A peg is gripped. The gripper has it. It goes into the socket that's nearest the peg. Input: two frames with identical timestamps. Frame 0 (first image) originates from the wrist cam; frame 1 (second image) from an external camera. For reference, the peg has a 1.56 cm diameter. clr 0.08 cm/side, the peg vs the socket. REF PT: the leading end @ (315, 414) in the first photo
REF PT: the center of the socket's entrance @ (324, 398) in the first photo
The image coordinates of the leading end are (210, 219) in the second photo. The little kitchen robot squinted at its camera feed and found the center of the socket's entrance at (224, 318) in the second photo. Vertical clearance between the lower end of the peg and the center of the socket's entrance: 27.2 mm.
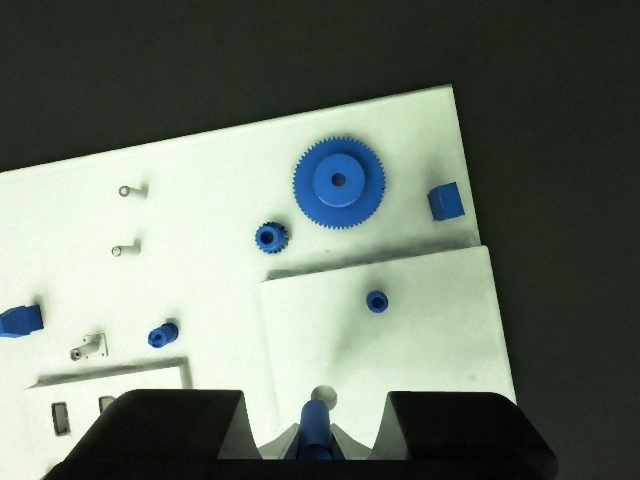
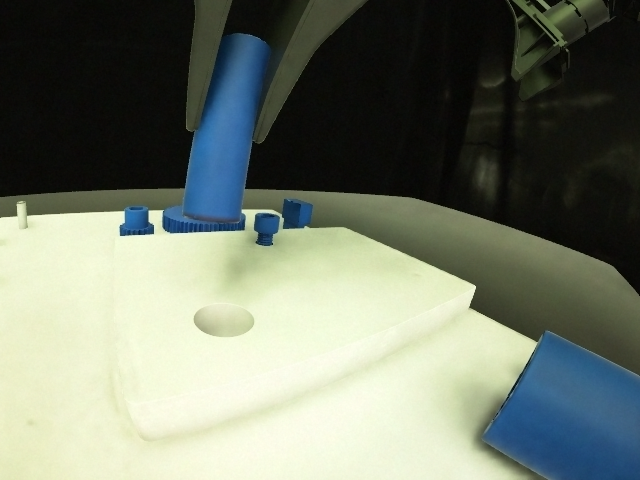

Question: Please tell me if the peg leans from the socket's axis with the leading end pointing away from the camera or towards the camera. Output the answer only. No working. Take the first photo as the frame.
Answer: Away
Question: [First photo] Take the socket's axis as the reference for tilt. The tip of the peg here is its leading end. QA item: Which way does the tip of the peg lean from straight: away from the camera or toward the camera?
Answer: The tip leans 9° away from the camera.
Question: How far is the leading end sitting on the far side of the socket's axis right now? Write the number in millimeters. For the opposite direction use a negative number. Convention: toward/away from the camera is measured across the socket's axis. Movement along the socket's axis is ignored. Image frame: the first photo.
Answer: -5
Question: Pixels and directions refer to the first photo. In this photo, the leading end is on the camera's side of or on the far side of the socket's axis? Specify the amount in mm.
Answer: Camera's side, 5 mm
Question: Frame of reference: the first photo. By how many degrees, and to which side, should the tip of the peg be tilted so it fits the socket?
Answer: 3° to the right
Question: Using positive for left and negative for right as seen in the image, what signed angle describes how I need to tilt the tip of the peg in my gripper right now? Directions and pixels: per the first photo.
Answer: -3°
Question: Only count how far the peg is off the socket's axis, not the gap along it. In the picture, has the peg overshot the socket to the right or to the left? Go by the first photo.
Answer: It has overshot to the left.
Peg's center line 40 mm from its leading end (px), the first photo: (314, 453)
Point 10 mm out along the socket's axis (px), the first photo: (323, 406)
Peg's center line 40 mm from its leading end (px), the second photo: (236, 74)
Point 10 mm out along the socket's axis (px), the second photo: (224, 287)
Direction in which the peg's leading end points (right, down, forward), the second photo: [-0.15, 0.98, 0.11]
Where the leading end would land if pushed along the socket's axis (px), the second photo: (208, 309)
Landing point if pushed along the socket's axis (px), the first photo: (318, 389)
